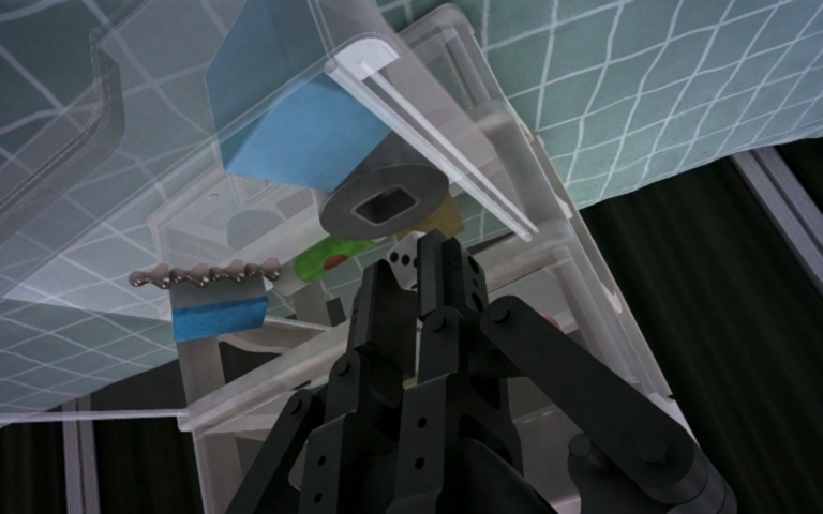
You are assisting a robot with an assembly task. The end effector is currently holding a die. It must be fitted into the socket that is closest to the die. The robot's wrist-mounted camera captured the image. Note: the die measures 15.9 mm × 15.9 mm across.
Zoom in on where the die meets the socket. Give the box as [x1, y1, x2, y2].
[310, 150, 450, 290]
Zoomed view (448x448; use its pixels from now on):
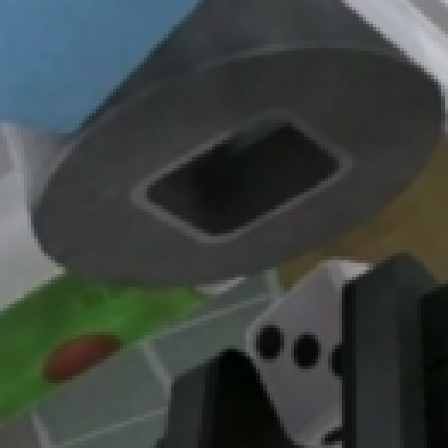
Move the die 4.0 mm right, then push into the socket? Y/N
No. That move goes the wrong way. Tilt the die's rear end 6° left, pivoting on its leading end. Twist it 15° clockwise, as seen from its rear end. Shift the die 4.0 mm left. Then push it straight in.
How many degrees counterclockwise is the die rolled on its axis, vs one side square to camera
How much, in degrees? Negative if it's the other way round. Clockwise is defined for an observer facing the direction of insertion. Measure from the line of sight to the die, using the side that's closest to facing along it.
31
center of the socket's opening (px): [244, 179]
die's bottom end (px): [323, 298]
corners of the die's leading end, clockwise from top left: [232, 332], [326, 248], [412, 266], [320, 344]
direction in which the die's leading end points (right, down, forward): [-0.40, -0.82, 0.42]
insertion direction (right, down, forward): [-0.31, -0.87, 0.39]
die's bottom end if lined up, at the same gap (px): [290, 312]
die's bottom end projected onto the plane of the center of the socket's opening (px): [276, 166]
